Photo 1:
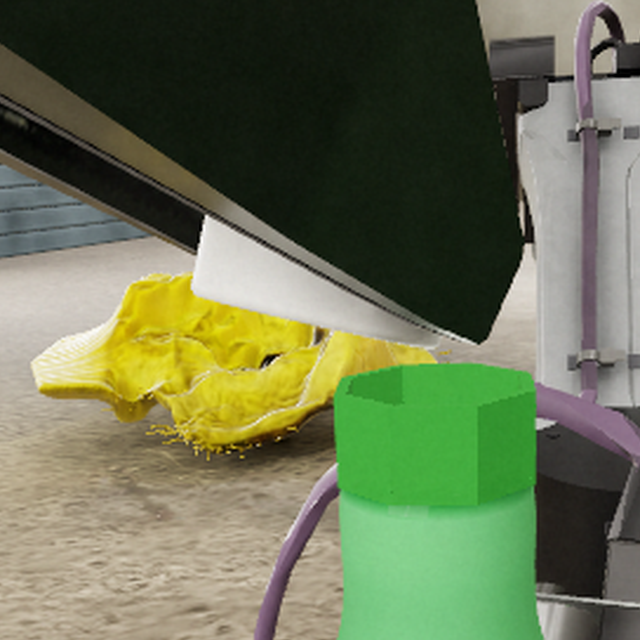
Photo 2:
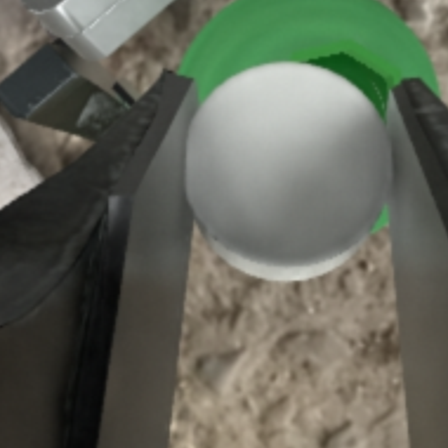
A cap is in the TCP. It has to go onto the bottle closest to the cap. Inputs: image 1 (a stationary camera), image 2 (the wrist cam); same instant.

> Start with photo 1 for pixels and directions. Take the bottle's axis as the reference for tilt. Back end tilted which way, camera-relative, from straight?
Away from the camera.

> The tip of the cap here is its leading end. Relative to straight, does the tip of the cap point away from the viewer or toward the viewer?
toward

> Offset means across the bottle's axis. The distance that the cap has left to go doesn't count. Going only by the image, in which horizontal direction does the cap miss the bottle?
Leftward

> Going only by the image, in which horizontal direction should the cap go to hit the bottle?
Rightward

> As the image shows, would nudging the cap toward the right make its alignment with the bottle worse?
No

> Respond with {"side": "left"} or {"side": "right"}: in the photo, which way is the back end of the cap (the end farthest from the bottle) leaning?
{"side": "right"}

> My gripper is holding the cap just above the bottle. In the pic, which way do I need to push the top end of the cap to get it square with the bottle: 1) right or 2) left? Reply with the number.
2

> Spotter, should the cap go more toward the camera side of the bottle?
Yes

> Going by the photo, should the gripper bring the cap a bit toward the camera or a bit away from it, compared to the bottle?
A bit toward the camera, 2.7 mm.

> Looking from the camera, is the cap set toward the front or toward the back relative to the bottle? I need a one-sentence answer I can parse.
It is set toward the back.
